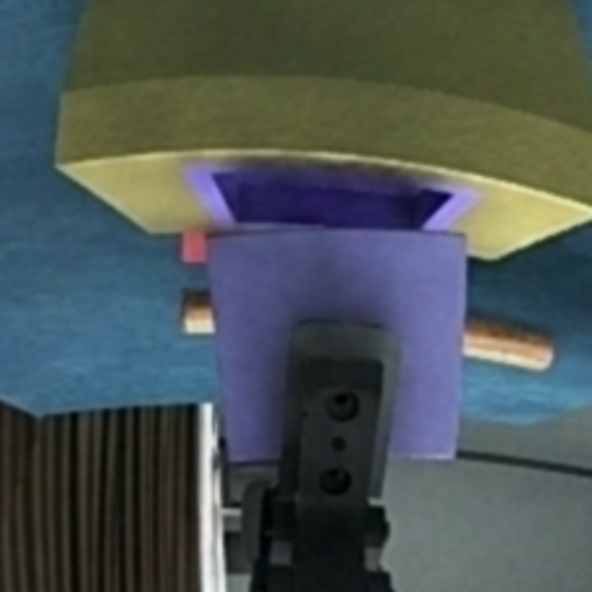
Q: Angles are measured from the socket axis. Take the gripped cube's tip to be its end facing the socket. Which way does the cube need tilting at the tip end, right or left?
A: Right

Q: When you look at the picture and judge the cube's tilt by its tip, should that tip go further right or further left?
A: The tip should go further right.

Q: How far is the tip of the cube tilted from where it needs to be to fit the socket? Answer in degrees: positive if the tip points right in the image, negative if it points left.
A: -6°

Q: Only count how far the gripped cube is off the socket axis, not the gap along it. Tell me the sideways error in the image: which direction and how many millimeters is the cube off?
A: Right, 1 mm

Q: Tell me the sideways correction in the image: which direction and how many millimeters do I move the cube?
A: Left, 1 mm

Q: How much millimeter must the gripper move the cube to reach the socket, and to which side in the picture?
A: 1 mm to the left

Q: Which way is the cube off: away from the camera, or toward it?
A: toward

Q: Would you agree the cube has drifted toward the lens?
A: Yes

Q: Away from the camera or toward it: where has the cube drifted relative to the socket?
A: Toward it

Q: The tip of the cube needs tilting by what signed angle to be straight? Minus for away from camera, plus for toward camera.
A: -12°
